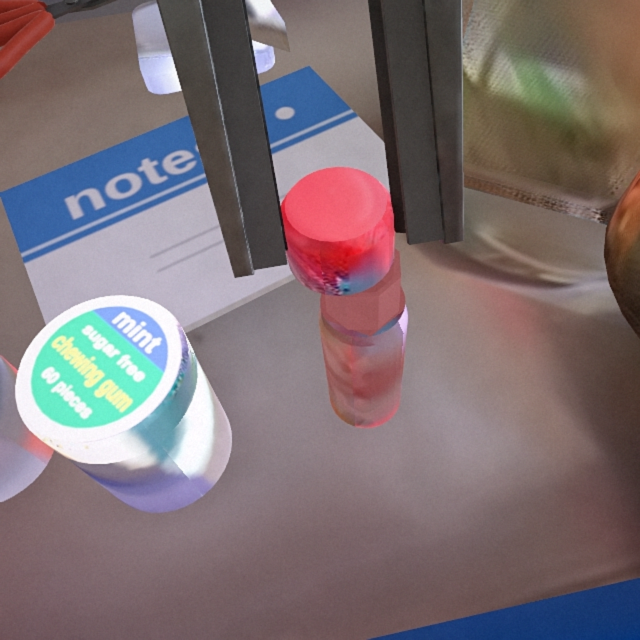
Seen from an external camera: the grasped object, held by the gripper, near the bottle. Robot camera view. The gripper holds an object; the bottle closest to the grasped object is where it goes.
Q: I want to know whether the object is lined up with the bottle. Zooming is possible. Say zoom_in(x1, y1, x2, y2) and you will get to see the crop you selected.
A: zoom_in(250, 140, 450, 340)
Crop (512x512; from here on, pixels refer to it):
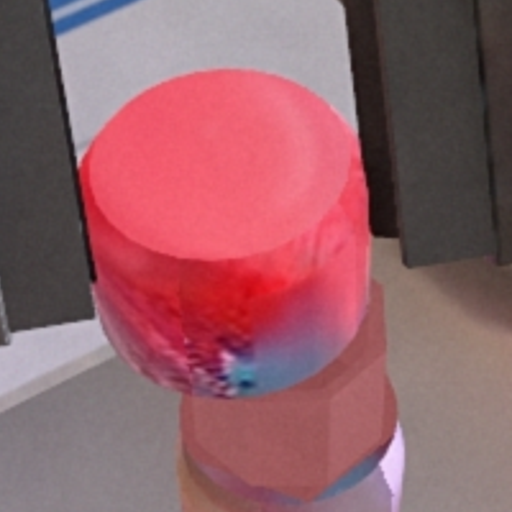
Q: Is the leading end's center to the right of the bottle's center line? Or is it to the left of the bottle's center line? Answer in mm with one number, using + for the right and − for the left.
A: -5.6
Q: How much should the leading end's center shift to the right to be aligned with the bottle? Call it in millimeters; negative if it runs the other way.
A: 5.6
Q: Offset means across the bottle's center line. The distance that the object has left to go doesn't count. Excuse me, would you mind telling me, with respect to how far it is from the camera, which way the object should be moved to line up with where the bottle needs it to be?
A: Farther from the camera
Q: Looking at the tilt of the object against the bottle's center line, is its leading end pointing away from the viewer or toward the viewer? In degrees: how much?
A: 0 degrees
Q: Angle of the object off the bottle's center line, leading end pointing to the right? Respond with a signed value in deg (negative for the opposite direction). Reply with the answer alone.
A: 1
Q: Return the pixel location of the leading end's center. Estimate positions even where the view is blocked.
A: (232, 290)
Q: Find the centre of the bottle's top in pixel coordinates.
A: (285, 320)
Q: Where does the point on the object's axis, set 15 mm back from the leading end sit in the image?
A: (222, 192)
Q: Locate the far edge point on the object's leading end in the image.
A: (228, 189)
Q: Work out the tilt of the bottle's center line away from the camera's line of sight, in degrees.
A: 38
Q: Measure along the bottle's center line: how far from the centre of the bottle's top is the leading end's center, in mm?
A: 8.8 mm
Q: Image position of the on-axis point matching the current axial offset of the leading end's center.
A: (284, 269)
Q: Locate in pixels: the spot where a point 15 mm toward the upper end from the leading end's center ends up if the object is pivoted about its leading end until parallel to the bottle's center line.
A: (225, 192)
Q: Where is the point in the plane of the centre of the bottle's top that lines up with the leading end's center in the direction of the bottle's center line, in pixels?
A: (235, 340)
